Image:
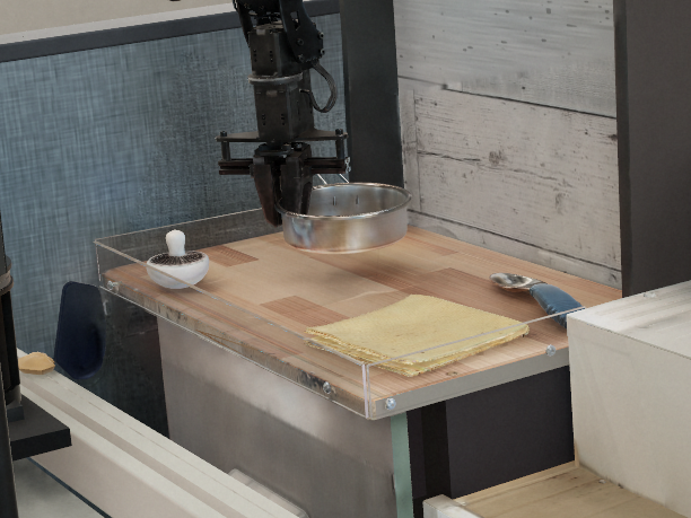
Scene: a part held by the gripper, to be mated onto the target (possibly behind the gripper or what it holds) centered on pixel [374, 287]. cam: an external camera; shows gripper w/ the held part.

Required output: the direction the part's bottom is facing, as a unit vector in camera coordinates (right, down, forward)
[0.06, 0.96, 0.28]

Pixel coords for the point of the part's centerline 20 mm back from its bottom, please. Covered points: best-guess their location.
(344, 211)

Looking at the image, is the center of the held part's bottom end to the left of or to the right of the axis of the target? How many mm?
18.1 mm left

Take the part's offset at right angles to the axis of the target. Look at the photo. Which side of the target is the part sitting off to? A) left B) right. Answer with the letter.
A

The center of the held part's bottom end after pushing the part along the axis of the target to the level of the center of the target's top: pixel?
(348, 280)

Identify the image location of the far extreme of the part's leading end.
(345, 222)

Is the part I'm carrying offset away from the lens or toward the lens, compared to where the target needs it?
It's offset away from the lens.

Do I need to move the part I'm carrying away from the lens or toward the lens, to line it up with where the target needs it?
I need to move it toward the lens.

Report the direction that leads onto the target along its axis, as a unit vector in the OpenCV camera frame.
[0.08, 0.96, 0.26]

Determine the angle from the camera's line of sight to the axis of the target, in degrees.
74

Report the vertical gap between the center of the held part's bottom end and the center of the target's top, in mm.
31.8

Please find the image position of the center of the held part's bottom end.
(345, 238)

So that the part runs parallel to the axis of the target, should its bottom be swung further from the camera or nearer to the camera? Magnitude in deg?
1° nearer
